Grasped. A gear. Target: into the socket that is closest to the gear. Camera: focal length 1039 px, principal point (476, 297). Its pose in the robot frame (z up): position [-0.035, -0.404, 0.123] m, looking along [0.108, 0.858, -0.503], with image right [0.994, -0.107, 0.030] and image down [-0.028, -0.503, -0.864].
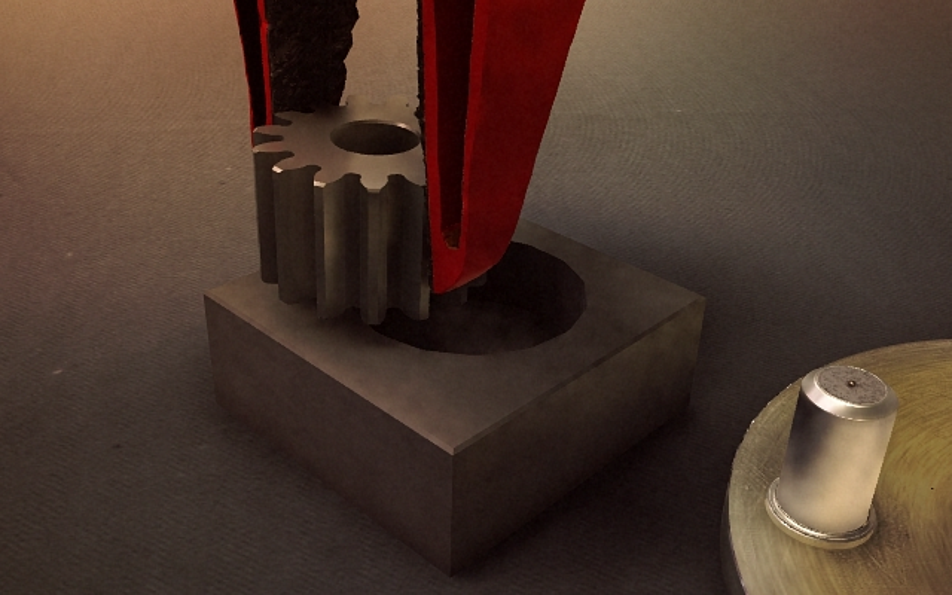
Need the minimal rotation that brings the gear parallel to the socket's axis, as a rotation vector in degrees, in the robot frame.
[-1, -1, 0]
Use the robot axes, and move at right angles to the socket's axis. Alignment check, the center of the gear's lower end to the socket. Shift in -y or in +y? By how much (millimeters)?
1.5 mm -y
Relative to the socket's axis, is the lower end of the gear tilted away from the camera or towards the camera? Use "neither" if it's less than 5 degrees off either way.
neither
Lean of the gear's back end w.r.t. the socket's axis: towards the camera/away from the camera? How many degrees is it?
1 degree towards
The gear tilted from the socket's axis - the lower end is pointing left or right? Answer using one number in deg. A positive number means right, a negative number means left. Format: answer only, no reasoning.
-1
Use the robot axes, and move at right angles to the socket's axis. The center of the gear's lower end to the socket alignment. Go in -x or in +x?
+x
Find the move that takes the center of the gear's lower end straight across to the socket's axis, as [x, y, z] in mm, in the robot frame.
[17.4, -1.5, 0.0]
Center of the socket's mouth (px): (468, 289)
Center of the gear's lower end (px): (374, 265)
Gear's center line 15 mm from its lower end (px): (375, 192)
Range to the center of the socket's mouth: 19.6 cm
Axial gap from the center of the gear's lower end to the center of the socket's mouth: 4.7 mm
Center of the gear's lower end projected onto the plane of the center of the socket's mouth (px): (375, 287)
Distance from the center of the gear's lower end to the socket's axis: 17.5 mm
